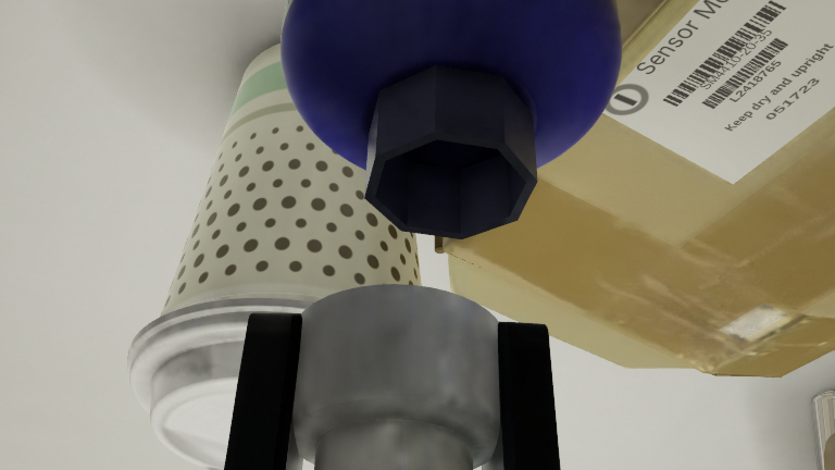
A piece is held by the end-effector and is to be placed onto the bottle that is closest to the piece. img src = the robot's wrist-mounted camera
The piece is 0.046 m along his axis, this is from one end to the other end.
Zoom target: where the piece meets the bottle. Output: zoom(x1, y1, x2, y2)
zoom(210, 20, 660, 470)
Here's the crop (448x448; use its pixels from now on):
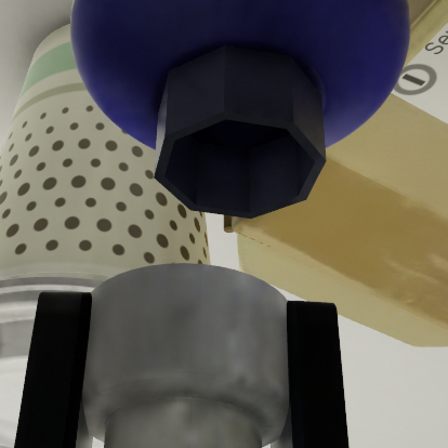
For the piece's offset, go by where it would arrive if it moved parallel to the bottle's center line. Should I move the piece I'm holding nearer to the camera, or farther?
I should move it nearer.
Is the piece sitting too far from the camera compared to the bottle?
Yes
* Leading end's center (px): (187, 317)
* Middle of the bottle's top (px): (238, 169)
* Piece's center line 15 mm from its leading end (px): (184, 420)
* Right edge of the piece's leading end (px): (293, 319)
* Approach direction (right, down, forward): [0.02, -0.82, 0.58]
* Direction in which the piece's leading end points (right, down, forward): [0.02, -0.81, 0.58]
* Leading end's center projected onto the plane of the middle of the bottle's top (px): (191, 222)
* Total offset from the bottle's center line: 14.4 mm
